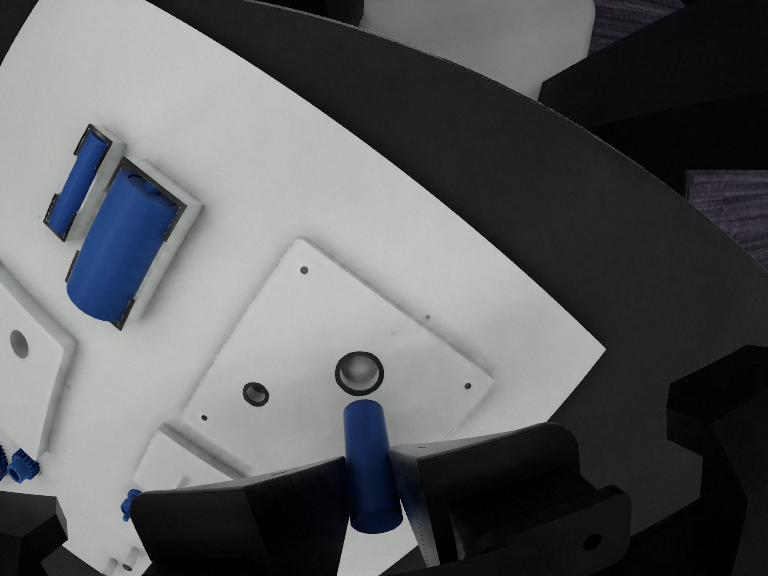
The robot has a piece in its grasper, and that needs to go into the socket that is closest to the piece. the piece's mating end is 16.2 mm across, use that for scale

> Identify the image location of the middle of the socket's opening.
[359, 373]
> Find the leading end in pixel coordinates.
[363, 413]
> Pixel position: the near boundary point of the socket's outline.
[358, 355]
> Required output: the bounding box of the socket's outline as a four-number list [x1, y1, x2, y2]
[340, 355, 378, 390]
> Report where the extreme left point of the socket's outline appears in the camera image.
[339, 374]
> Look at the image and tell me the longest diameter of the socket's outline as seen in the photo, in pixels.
39 px
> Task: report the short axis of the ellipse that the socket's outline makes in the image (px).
35 px
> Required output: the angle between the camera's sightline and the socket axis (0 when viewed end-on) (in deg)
25°
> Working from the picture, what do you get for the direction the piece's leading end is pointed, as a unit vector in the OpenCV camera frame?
[-0.12, -0.45, 0.89]
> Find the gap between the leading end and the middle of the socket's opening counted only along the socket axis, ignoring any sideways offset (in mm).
24.1 mm
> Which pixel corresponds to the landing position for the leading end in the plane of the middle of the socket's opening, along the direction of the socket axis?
[362, 385]
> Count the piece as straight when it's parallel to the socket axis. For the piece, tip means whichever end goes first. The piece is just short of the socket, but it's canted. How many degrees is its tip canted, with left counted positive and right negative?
+3°
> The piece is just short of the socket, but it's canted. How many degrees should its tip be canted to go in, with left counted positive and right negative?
-3°
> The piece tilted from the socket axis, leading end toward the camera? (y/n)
Yes
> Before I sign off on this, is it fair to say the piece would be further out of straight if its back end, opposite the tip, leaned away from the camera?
Yes
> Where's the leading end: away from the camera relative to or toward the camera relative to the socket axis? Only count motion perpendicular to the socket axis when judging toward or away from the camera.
Away
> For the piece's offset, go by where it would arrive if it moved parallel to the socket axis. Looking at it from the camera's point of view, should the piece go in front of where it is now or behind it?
front
